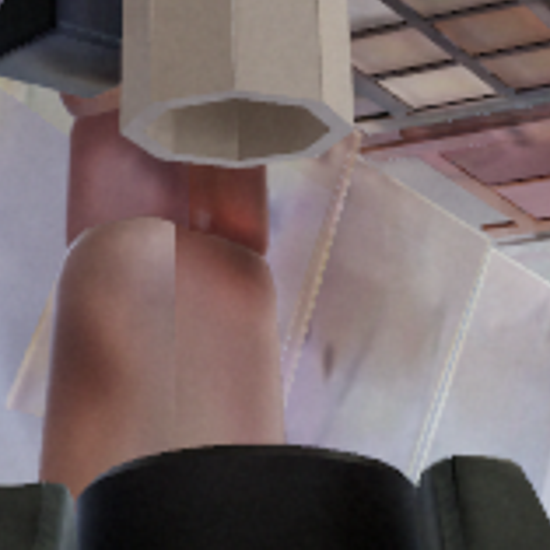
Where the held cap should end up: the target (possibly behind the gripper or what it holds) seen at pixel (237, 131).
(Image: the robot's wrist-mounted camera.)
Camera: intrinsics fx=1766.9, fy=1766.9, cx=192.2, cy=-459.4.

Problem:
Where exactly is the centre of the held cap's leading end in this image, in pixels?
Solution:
(248, 492)
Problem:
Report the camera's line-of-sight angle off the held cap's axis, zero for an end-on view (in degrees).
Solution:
76
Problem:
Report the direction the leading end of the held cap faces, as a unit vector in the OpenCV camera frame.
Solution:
[-0.01, -0.73, 0.68]
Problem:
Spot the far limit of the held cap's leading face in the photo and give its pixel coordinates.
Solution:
(249, 538)
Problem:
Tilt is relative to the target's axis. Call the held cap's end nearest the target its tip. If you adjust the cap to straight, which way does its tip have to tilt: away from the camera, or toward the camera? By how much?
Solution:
Toward the camera, 6 degrees
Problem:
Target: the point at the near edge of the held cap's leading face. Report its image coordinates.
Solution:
(248, 439)
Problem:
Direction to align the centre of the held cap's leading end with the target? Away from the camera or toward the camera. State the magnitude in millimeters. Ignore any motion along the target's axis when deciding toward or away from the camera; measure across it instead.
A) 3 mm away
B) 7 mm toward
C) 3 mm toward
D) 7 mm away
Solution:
A
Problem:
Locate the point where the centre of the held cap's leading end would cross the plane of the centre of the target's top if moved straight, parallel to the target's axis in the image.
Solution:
(242, 114)
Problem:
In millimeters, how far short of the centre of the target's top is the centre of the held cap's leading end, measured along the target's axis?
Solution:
22 mm
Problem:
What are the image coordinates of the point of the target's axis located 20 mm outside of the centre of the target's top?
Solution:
(241, 471)
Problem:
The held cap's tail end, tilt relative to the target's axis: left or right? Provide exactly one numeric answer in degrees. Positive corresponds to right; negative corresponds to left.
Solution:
1
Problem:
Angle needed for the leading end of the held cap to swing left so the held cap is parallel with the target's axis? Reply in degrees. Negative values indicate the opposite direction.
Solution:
-1
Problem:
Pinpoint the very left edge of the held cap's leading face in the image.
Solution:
(75, 495)
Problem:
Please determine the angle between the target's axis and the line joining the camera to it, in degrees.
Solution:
72
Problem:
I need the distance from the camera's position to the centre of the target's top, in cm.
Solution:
12.2 cm
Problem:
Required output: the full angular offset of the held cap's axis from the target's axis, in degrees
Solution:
6
